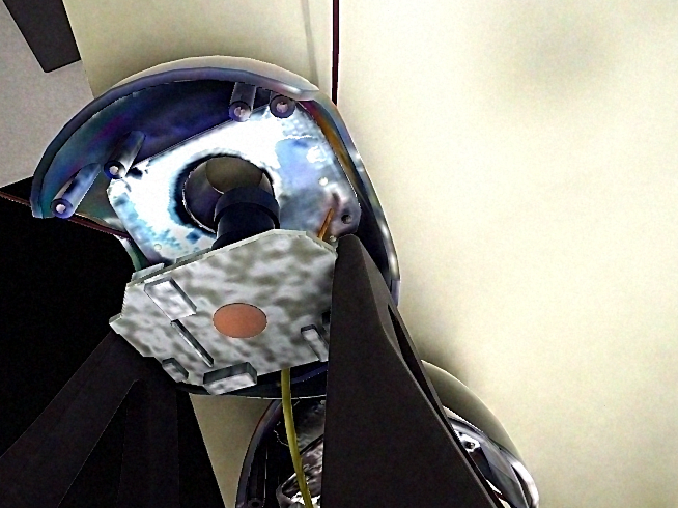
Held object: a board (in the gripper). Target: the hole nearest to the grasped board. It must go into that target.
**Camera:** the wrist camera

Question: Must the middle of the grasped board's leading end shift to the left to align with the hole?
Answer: yes
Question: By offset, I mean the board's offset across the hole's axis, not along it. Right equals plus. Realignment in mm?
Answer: -5.3 mm
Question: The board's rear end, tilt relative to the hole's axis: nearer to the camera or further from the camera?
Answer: further
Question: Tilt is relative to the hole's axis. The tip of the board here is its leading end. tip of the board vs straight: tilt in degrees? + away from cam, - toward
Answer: -9°
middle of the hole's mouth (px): (228, 197)
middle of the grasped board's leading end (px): (247, 209)
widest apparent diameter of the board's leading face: 64 px
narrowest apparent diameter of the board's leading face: 47 px
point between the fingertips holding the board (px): (248, 289)
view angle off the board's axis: 43 degrees
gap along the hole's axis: 0.52 cm
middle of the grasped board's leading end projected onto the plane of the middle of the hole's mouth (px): (249, 198)
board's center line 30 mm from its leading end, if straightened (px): (236, 289)
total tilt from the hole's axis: 10 degrees
